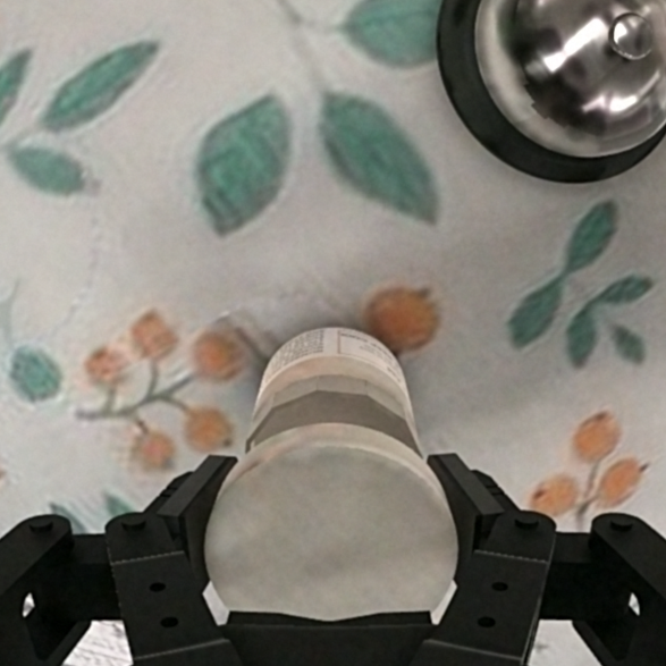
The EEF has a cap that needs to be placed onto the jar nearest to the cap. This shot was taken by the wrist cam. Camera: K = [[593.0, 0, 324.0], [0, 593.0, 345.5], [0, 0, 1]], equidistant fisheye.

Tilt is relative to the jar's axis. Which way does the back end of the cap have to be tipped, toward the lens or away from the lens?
Away from the lens
